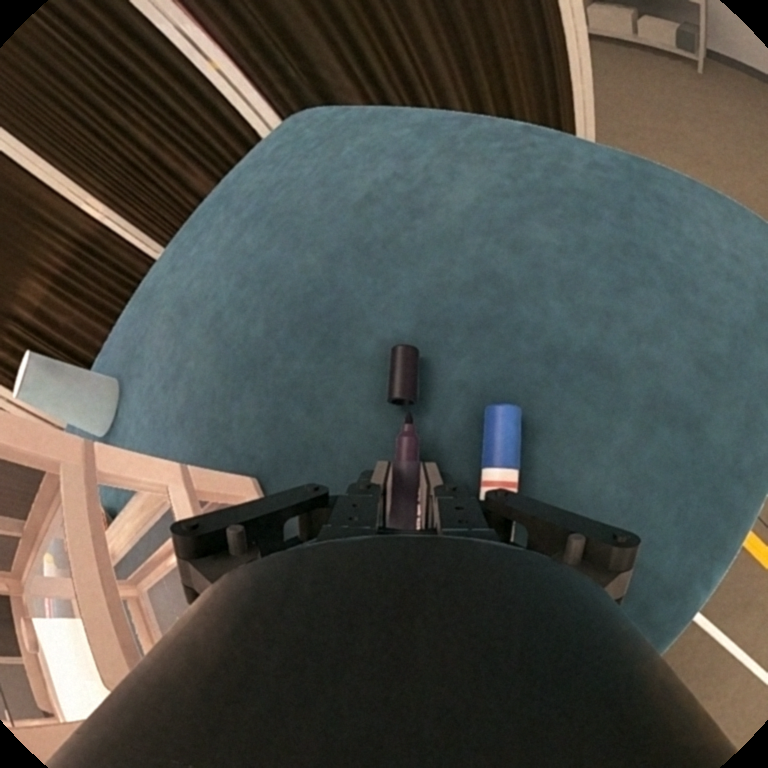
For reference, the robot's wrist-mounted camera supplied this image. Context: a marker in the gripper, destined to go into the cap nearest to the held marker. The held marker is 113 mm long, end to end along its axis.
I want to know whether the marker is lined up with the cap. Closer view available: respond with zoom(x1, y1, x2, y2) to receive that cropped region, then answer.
zoom(380, 370, 480, 470)
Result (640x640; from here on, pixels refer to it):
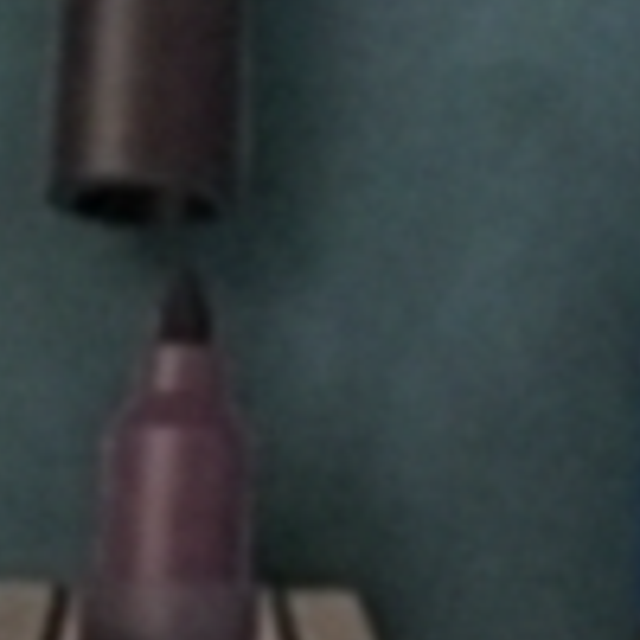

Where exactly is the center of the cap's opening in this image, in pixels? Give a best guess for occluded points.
(143,206)

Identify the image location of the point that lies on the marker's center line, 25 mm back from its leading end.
(171,578)

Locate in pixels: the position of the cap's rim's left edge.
(70,202)

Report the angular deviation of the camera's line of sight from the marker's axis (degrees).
79 degrees

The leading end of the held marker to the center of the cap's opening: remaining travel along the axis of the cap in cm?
0.84 cm

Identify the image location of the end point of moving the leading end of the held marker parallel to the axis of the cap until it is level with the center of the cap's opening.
(191,172)

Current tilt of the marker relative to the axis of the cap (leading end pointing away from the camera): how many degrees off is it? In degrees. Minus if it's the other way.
-3

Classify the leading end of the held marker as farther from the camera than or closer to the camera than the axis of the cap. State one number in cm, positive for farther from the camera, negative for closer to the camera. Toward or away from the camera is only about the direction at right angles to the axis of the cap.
-1.08

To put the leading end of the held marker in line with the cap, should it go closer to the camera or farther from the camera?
farther
